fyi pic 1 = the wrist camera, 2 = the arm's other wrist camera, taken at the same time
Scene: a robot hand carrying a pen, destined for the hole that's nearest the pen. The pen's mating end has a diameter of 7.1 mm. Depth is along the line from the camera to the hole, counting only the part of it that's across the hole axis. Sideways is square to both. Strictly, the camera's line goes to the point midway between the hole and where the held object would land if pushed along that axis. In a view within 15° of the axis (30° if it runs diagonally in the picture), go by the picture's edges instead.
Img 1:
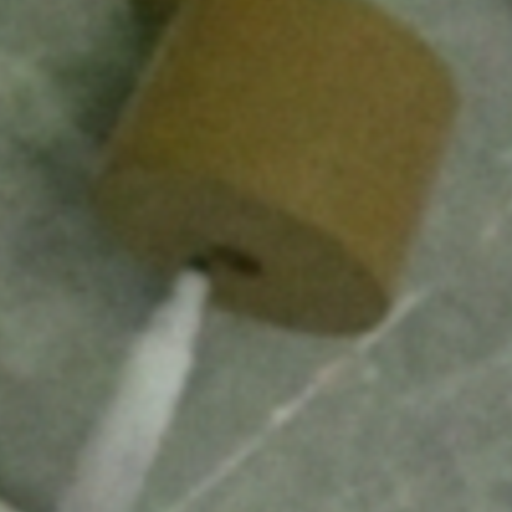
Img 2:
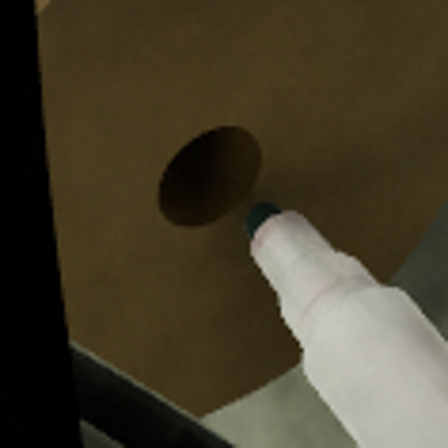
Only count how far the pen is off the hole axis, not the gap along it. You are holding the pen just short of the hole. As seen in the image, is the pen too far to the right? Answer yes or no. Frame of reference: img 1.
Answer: No
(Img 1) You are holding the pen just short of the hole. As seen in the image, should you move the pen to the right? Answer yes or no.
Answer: Yes
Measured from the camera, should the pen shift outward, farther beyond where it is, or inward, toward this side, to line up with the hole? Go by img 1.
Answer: Inward
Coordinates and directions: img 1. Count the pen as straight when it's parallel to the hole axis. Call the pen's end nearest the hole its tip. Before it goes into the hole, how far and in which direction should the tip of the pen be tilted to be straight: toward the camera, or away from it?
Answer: 3.1° toward the camera
